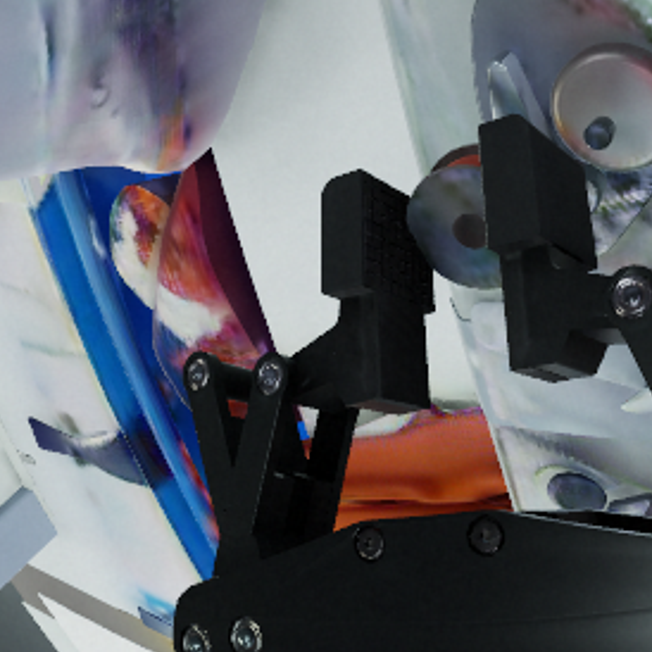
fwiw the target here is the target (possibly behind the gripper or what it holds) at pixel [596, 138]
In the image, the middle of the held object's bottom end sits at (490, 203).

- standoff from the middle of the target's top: 35 mm
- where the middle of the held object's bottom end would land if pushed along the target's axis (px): (554, 122)
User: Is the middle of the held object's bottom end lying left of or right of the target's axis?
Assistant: left
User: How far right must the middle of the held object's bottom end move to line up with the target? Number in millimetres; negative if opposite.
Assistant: 8
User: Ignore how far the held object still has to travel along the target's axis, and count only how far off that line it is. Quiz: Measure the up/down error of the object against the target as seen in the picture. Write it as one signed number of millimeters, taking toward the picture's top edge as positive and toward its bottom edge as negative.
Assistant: +2 mm
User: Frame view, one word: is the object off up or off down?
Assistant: up
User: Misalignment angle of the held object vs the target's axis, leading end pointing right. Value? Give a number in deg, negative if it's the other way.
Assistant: -4.4
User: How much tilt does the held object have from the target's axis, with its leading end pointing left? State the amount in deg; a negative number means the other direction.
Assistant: 4.4
